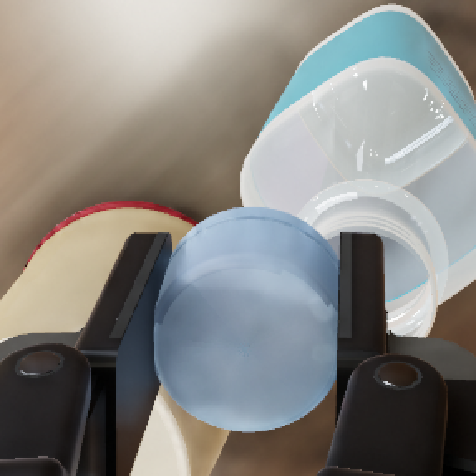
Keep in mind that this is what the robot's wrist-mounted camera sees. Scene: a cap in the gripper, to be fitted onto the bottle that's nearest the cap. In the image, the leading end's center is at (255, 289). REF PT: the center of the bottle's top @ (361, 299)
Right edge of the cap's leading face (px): (344, 308)
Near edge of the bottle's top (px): (378, 227)
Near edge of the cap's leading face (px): (274, 207)
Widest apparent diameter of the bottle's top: 152 px
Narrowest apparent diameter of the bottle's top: 144 px
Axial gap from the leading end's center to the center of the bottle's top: 10 mm
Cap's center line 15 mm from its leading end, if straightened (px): (239, 333)
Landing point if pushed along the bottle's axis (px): (264, 263)
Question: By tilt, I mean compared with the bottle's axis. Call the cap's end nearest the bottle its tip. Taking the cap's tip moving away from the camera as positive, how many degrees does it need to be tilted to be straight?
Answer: 6°
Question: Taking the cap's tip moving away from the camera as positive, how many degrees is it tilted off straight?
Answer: -6°
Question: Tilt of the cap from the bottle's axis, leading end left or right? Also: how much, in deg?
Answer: Left, 6°
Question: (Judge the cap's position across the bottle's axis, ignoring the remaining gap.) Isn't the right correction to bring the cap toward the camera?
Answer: No
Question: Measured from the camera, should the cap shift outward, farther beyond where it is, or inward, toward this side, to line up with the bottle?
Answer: Outward
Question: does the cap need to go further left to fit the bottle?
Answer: no
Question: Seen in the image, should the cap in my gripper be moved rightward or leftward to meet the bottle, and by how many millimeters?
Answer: Rightward, 18 mm
